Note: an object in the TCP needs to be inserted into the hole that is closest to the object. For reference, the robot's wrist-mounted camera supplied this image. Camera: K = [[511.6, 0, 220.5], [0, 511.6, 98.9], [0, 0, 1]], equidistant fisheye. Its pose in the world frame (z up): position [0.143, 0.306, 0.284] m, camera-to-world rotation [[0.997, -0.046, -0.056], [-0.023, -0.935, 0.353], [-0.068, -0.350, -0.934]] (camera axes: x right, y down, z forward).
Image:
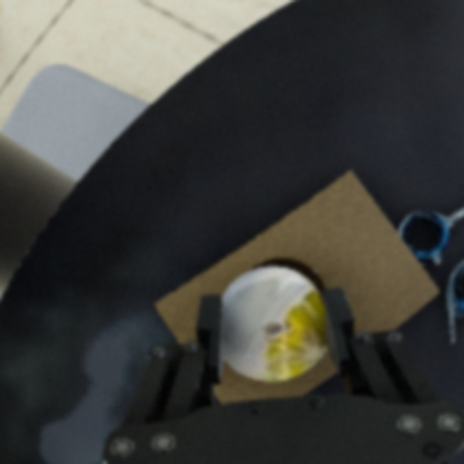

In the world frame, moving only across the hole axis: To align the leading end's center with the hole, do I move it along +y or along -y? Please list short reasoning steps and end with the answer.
Move right ≈ 5.3 mm, along [1.00, -0.02, 0.00]
Move toward the bottom of the picture ≈ -3.5 mm, along [-0.02, -1.00, 0.00]
y: 5.3 × -0.02 + -3.5 × -1.0 = 3.4 mm
Final answer: +y
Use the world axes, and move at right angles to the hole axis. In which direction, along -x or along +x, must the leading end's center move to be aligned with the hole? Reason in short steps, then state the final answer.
Move right ≈ 5.3 mm, along [1.00, -0.02, 0.00]
Move toward the bottom of the picture ≈ -3.5 mm, along [-0.02, -1.00, 0.00]
x: 5.3 × 1.0 + -3.5 × -0.02 = 5.4 mm
Final answer: +x
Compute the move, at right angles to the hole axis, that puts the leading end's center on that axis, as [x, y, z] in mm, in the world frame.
[5.4, 3.4, 0.0]
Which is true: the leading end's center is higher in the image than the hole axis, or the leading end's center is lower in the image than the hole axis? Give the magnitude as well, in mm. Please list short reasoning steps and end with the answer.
Leading end at (271, 316), hole at (282, 304)
Gap along the axis ≈ 19.5 mm
Pushed straight in, it lands at (269, 313)
Its miss has a component of 8.1 px toward the bottom of the picture
Scale that way ≈ 2.31 px/mm
Offset = 8.1 / 2.31 = 3.5 mm
Final answer: Lower, 3.5 mm
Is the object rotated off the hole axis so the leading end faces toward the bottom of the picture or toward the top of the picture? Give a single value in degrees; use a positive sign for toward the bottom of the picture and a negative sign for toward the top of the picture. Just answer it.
-15
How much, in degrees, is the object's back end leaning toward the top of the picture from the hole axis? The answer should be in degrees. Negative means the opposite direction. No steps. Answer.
-15
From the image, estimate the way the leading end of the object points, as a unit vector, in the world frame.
[-0.02, 0.26, -0.97]
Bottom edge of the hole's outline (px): (282, 353)
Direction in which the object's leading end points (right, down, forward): [0.04, 0.10, 0.99]
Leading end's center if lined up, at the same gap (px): (284, 307)
